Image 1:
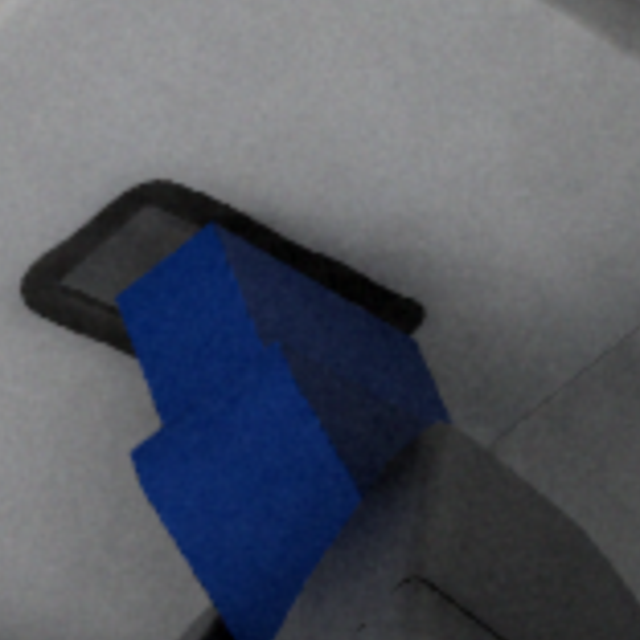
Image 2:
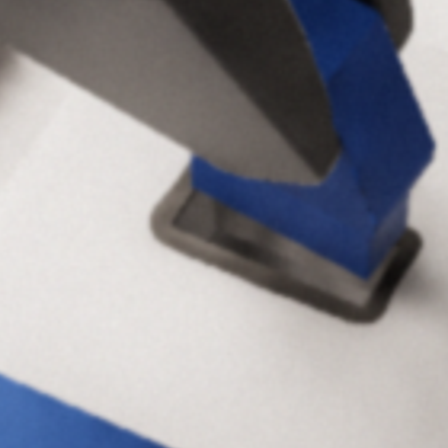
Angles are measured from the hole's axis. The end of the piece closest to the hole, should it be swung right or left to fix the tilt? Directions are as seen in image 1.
It should be swung right.
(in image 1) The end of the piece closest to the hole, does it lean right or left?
It leans left.
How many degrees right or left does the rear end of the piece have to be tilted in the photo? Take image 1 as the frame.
2° left.
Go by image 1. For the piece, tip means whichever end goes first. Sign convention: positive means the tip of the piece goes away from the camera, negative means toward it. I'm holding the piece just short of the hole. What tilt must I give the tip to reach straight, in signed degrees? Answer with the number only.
2
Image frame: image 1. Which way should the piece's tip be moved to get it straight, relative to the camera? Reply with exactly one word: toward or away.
away
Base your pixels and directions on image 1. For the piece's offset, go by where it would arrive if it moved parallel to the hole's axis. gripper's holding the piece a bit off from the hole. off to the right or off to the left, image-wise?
to the right
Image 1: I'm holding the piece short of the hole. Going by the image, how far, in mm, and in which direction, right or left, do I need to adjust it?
1.9 mm, left
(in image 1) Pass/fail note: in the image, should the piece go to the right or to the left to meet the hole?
To the left
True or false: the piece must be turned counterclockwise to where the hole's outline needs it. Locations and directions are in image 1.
True
